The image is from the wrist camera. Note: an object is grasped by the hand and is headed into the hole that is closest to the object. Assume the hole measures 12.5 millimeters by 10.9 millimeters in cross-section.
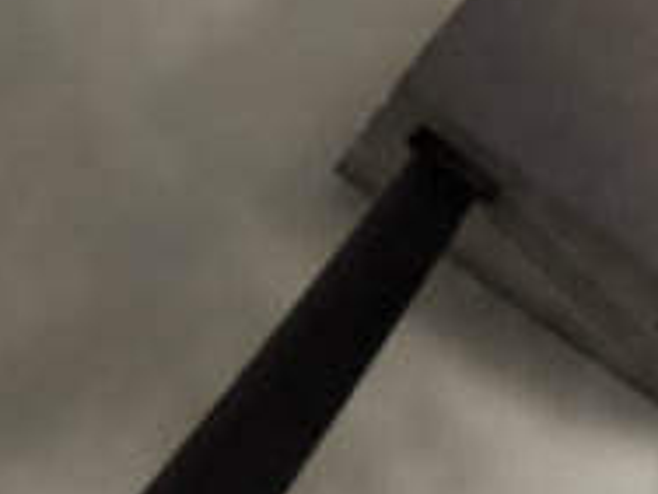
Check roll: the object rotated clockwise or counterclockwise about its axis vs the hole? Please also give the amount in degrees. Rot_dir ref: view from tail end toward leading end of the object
Counterclockwise, 5.4 degrees
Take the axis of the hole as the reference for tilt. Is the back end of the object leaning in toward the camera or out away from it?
toward
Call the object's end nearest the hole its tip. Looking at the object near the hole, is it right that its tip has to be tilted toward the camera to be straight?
Yes
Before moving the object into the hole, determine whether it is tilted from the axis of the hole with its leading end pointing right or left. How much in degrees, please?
Left, 2.1 degrees
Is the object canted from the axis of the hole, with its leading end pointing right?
No
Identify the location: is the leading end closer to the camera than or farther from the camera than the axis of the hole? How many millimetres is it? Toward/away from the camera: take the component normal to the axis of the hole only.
Closer, 1.9 mm
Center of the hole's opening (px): [456, 167]
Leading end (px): [439, 183]
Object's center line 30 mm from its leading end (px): [298, 379]
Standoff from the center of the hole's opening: 3.3 mm
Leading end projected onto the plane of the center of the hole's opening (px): [456, 160]
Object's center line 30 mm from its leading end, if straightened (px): [273, 392]
